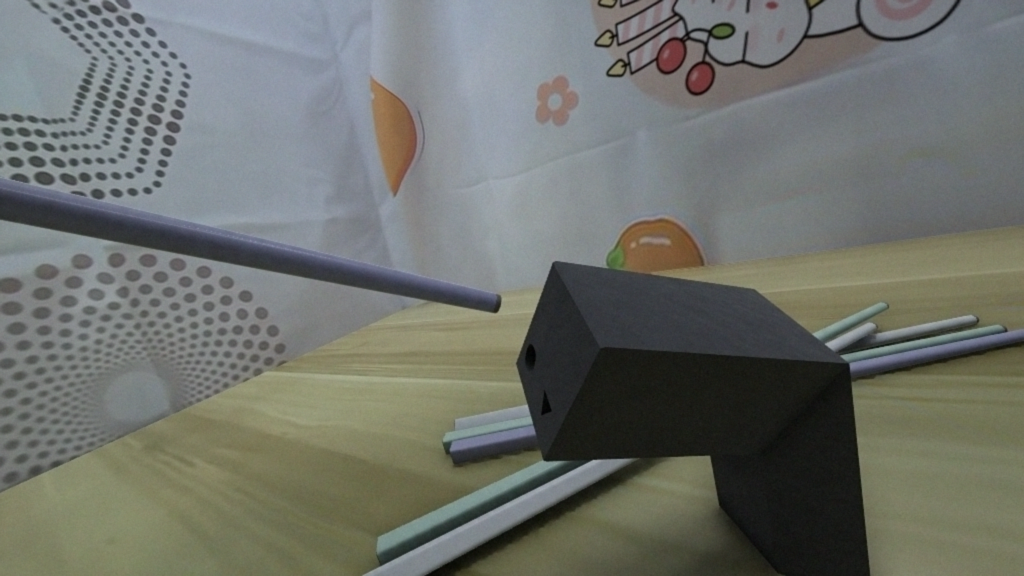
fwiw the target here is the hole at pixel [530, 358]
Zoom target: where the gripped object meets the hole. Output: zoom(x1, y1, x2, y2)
zoom(390, 210, 610, 430)
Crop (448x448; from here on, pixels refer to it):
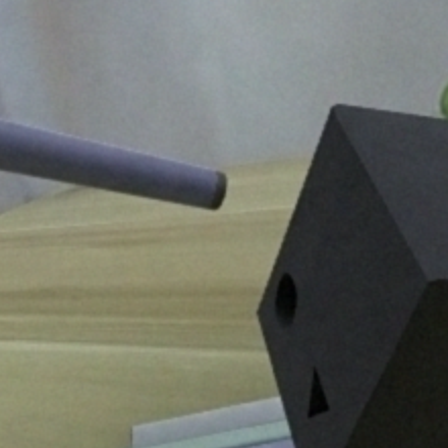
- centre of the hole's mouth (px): (285, 302)
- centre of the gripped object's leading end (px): (221, 191)
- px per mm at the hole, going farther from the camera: 3.5
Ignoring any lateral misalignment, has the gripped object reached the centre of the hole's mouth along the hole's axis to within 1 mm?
no
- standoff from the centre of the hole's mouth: 0.88 cm
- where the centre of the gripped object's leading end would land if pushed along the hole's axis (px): (302, 199)
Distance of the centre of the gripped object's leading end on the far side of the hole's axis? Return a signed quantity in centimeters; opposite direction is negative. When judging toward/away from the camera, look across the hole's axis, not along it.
-0.27
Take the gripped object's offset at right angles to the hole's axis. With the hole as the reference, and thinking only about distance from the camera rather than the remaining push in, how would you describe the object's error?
Closer to the camera than the target
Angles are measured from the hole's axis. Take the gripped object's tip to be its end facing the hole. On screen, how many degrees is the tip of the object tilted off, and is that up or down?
6°, down
